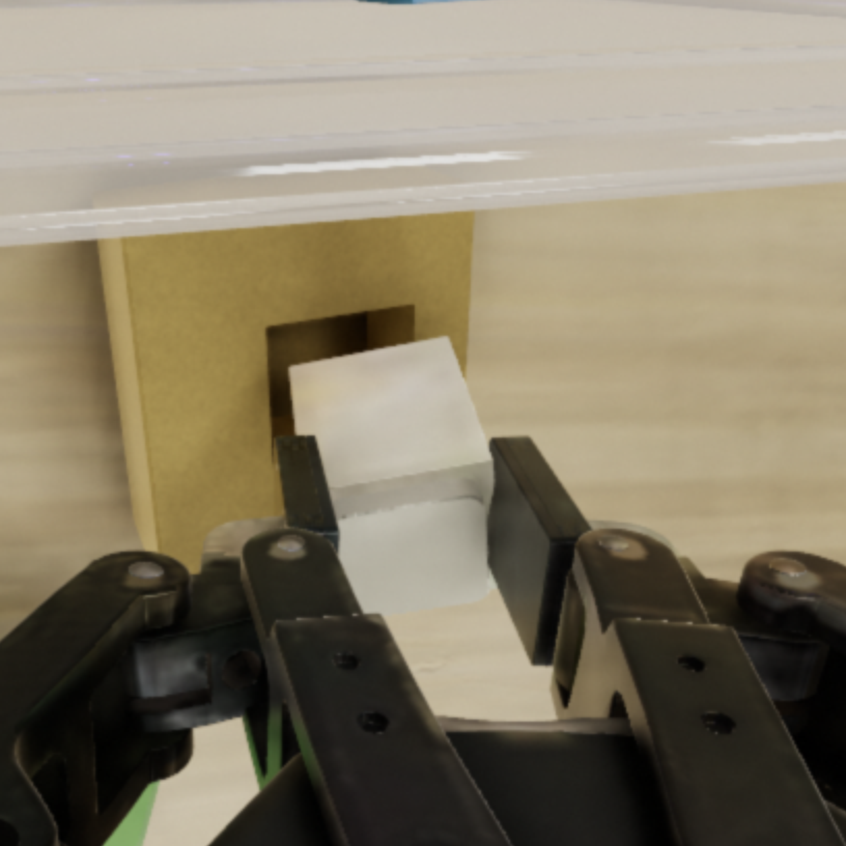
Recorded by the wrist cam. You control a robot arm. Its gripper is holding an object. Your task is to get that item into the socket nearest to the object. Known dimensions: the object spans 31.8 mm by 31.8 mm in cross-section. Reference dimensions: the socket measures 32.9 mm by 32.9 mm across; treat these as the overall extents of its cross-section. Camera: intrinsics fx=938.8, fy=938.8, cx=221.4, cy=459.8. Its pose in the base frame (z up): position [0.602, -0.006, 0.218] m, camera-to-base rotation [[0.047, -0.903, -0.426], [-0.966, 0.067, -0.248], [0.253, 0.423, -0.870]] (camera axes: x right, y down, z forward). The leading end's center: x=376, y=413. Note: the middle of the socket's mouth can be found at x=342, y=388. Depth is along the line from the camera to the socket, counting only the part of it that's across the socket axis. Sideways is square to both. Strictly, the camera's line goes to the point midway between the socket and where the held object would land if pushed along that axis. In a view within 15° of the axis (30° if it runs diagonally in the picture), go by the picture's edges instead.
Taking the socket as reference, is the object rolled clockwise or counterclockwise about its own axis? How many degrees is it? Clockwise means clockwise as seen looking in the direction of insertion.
counterclockwise, 10.6°
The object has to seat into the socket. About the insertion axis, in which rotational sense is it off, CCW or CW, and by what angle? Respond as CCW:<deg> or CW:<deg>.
CCW:10.6
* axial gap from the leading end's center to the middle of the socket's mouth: 10 mm
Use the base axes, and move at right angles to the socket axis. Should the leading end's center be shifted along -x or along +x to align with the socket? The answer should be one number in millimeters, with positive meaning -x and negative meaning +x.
-2
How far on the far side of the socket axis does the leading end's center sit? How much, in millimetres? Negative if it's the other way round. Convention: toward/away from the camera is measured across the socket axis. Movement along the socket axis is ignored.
4
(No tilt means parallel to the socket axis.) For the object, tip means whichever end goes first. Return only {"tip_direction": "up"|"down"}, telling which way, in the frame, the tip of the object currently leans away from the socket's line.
{"tip_direction": "up"}
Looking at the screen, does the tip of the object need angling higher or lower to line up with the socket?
Lower
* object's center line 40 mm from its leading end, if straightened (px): x=469, y=502
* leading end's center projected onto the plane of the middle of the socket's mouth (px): x=359, y=396
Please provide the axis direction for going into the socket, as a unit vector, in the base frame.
[0.00, 0.00, -1.00]
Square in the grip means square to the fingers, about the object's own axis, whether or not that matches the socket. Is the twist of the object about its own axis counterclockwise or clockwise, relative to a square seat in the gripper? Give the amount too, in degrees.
counterclockwise, 11.7°
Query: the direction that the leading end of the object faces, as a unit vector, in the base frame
[0.25, -0.23, -0.94]
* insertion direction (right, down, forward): [-0.25, -0.42, 0.87]
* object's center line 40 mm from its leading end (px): x=407, y=549
